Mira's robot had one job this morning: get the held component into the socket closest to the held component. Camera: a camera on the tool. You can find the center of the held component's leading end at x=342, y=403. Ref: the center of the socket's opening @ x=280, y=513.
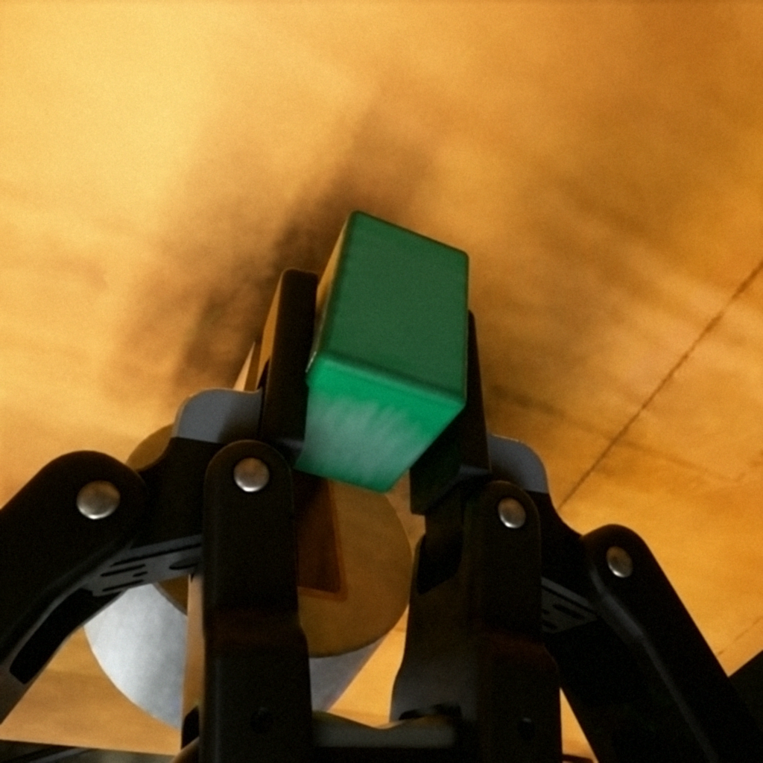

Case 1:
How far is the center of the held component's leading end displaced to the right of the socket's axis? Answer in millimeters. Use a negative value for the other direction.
+0.2

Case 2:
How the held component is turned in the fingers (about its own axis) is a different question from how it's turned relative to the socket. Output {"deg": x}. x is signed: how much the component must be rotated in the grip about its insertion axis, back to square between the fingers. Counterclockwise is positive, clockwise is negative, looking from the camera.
{"deg": 7}

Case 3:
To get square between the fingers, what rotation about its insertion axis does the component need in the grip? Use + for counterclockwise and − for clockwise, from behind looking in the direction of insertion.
7°

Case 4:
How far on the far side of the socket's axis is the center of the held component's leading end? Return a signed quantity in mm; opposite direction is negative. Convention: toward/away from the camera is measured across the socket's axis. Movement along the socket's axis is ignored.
+0.3

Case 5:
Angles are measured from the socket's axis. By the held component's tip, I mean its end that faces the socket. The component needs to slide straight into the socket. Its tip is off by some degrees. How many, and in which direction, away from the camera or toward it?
24 degrees, away from the camera.

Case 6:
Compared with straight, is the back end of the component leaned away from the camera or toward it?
Toward the camera

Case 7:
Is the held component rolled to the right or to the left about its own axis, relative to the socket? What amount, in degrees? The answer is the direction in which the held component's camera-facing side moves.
Left, 6 degrees

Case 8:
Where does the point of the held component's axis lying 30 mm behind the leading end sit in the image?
x=393, y=317

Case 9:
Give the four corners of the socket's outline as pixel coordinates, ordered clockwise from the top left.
x=227, y=443, x=326, y=471, x=342, y=594, x=217, y=570

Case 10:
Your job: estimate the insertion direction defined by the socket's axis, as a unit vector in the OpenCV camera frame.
[-0.46, 0.78, 0.42]

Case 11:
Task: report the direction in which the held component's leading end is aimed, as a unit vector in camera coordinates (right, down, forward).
[-0.36, 0.55, 0.75]

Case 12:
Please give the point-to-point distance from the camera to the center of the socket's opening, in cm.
15.2 cm

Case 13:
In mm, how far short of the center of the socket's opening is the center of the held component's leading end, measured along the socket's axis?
34.9 mm

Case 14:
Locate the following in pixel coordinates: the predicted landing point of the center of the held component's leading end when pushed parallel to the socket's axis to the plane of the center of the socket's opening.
x=281, y=512

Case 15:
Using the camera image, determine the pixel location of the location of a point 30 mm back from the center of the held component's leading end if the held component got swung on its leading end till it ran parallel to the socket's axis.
x=407, y=288
